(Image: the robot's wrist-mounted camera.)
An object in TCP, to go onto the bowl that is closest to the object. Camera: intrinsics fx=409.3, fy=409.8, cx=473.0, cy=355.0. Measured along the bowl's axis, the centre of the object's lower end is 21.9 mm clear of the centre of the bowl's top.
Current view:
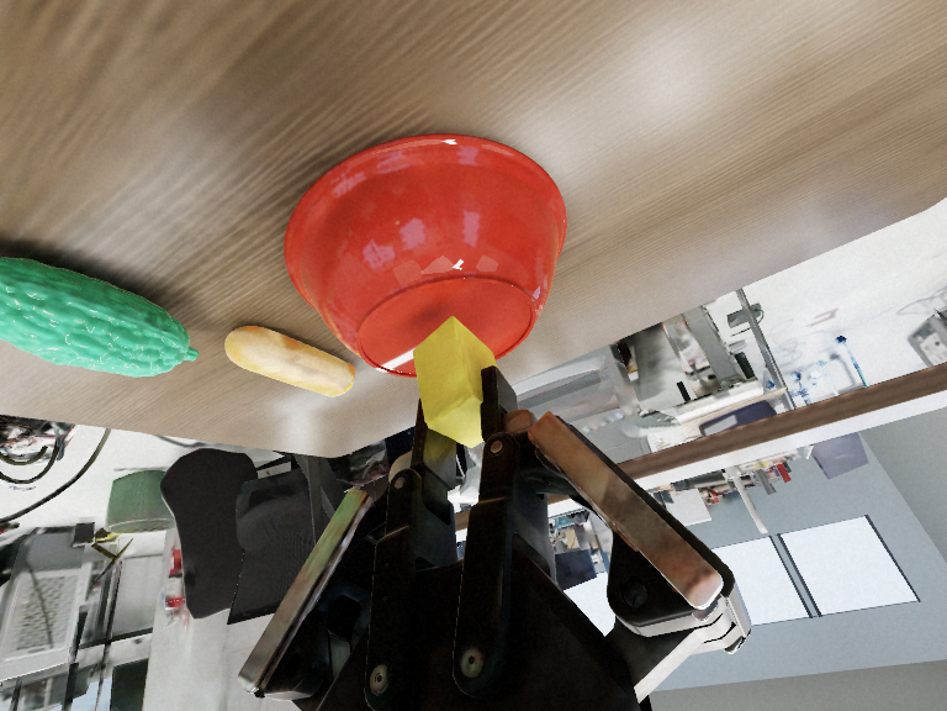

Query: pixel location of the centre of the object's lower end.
(454, 351)
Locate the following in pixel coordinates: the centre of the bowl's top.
(448, 334)
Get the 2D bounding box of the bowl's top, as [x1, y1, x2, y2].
[361, 279, 531, 374]
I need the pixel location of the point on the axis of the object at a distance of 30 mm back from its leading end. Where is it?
(467, 409)
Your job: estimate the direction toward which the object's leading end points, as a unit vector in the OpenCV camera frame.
[-0.22, -0.83, 0.51]
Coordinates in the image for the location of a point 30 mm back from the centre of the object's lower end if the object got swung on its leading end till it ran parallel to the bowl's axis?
(467, 411)
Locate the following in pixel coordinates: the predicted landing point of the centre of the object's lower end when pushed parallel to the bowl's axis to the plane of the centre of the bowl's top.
(445, 312)
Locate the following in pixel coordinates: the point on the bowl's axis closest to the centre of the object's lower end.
(456, 371)
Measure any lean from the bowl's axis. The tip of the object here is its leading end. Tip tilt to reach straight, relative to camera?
4° toward the camera.
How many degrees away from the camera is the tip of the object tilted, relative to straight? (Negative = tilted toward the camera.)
4°
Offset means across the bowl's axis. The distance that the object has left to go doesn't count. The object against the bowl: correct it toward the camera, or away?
away
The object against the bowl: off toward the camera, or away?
toward the camera
